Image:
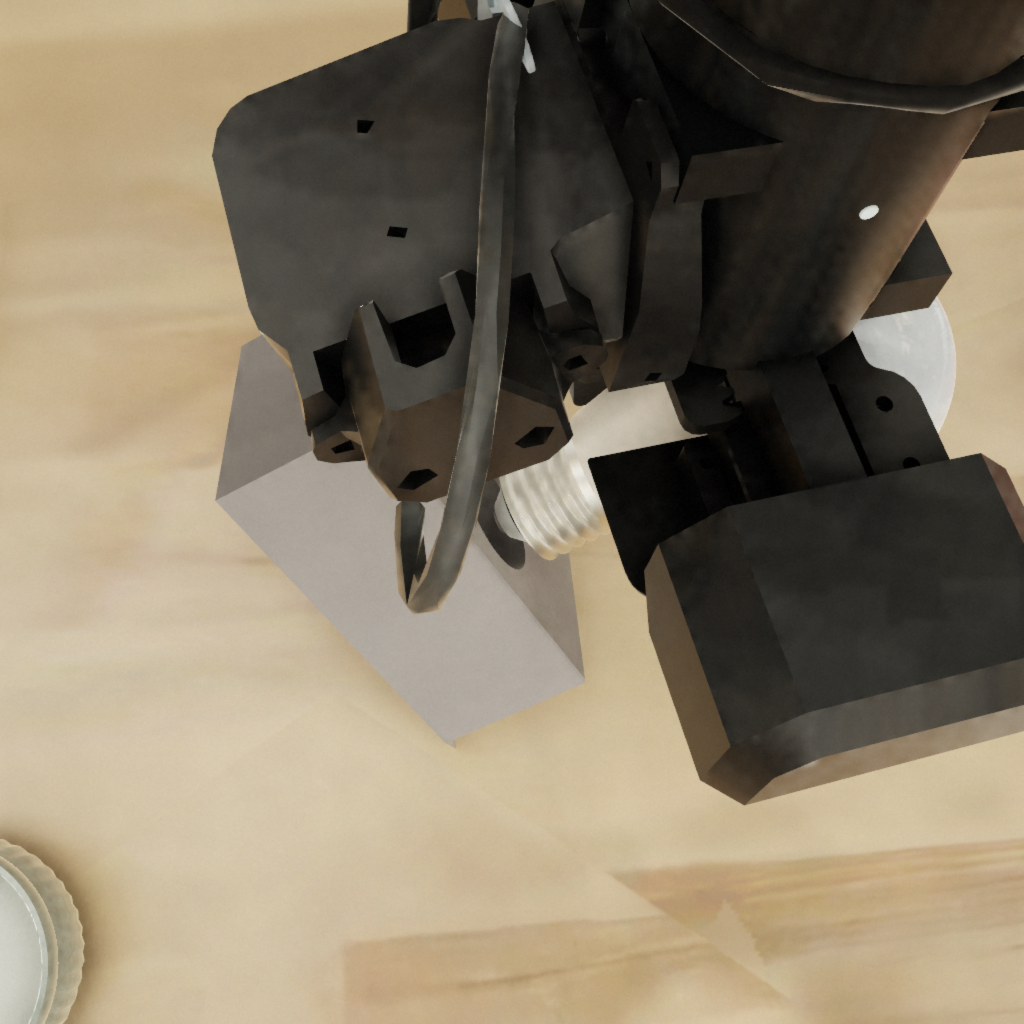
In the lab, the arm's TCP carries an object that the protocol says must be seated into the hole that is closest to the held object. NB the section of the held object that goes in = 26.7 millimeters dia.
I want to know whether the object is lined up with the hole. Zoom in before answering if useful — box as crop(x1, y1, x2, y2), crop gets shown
crop(450, 380, 780, 710)
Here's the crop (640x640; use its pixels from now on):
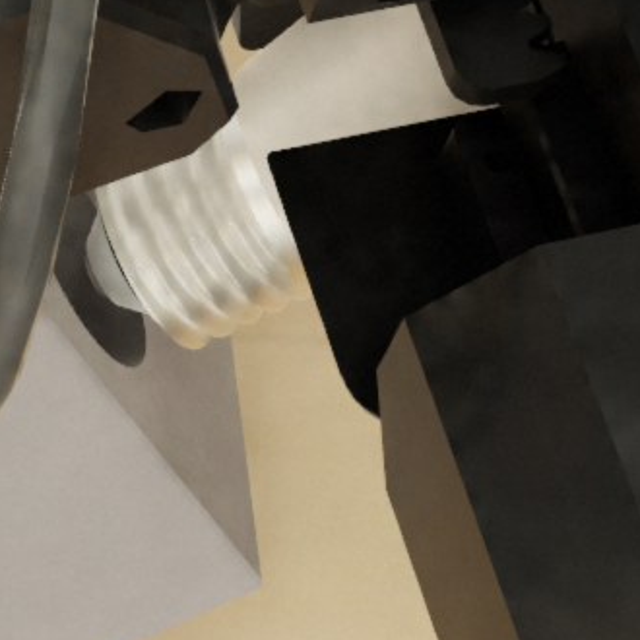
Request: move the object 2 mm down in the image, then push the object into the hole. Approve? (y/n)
No. That move goes the wrong way. Move the object 2 mm up in the image. Then push it straight in.
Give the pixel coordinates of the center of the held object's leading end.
(96, 276)
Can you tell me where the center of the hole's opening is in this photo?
(88, 261)
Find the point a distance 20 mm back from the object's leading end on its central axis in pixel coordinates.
(239, 206)
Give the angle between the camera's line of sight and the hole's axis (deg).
73
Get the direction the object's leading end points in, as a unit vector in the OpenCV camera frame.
[-0.86, 0.42, 0.31]
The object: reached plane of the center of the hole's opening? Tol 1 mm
yes
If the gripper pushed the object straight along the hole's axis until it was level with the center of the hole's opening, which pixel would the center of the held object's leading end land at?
(95, 276)
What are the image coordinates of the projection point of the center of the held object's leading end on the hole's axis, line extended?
(89, 260)
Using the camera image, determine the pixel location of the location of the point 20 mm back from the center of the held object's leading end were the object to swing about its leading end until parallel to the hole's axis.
(240, 206)
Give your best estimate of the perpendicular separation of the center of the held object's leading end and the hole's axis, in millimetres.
2
